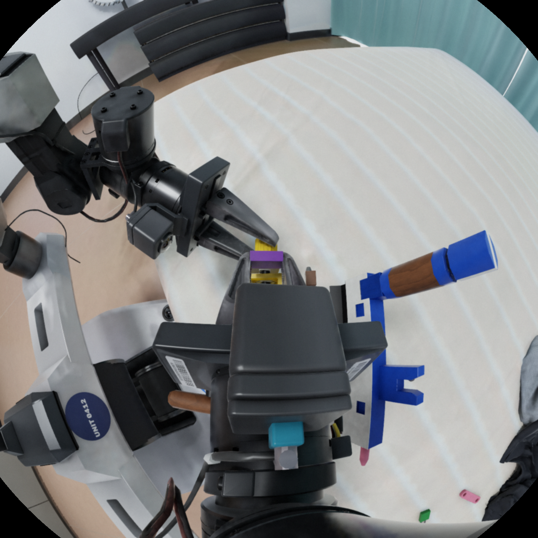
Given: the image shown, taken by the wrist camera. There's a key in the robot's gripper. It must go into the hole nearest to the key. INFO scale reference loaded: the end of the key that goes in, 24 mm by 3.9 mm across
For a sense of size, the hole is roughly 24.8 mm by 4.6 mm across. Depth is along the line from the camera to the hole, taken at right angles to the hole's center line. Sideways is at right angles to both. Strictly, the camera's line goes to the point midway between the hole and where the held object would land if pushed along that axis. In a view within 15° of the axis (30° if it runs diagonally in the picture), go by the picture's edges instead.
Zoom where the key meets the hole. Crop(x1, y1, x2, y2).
crop(230, 230, 330, 330)
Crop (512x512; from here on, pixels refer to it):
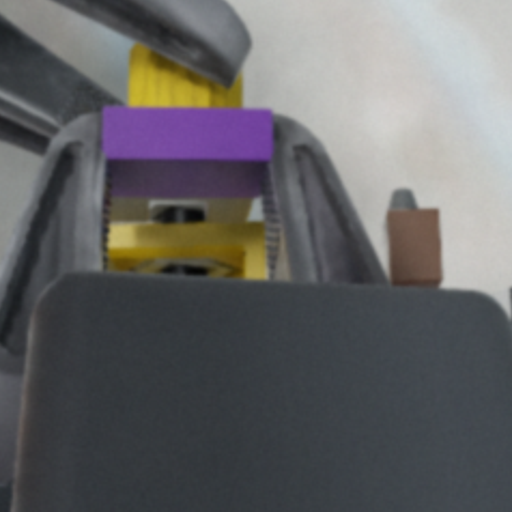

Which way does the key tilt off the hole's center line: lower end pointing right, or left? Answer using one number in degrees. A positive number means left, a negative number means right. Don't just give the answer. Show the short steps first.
Lower end at (175, 217)
30 mm back along its center line: (183, 161)
If it were straight, that would be at (150, 162)
The difference has a component of 30.1 px right
At about 6.68 px/mm, that's 30.1 / 6.68 = 4.5 mm
Its upper end leans asin(4.5 / 30) = 9° that way, so its lower end points left
So: 9

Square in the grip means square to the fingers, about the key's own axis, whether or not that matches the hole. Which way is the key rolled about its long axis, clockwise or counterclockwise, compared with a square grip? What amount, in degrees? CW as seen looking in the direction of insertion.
Counterclockwise, 1 degree

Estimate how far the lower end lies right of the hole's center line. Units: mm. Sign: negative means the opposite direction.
3.8

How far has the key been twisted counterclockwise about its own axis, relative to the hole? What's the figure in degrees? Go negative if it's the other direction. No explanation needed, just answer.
1

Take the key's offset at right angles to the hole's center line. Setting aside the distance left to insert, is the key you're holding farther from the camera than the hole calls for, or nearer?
Farther

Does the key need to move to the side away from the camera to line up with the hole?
No
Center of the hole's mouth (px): (175, 265)
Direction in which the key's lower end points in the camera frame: [-0.06, 0.29, 0.95]
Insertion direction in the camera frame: [0.11, 0.29, 0.95]
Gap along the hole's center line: 7.4 mm
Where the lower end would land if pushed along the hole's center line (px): (180, 228)
